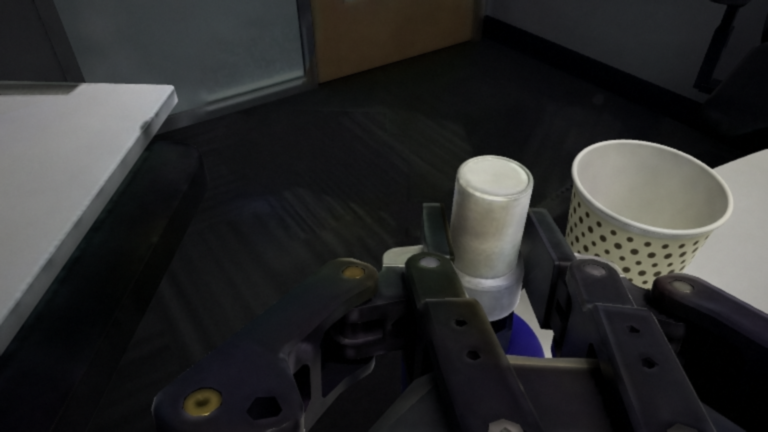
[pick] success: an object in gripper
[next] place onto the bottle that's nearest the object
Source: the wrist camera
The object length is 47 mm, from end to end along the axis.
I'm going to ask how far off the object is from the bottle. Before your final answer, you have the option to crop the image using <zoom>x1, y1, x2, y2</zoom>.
<zoom>290, 120, 540, 370</zoom>
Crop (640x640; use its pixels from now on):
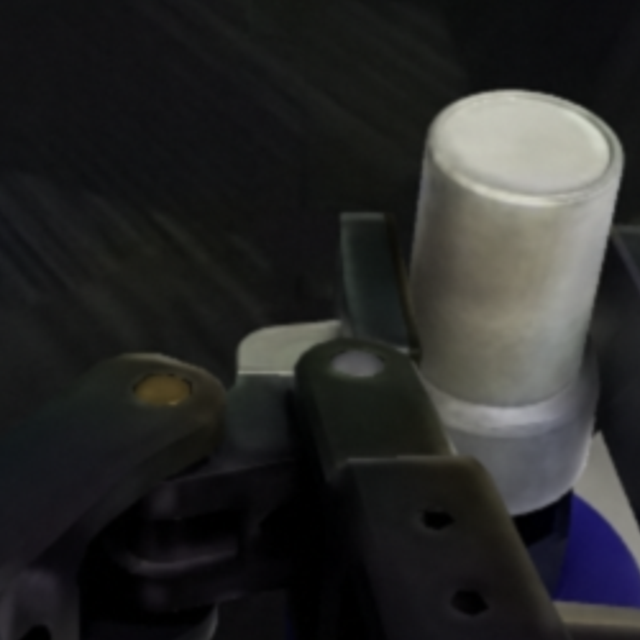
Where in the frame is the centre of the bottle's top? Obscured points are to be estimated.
[485, 493]
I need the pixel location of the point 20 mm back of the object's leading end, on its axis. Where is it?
[495, 321]
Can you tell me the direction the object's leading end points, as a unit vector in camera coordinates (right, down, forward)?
[-0.01, 0.77, 0.64]
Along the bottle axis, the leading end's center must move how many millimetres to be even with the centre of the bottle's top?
3.2 mm
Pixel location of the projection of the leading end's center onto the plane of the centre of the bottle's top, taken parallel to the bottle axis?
[473, 448]
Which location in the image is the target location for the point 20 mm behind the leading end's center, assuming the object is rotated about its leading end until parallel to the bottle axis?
[492, 320]
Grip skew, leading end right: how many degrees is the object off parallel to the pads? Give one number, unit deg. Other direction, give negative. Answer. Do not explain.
1
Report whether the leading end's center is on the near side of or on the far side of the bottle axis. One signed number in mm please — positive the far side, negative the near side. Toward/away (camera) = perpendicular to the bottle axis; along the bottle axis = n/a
7.3
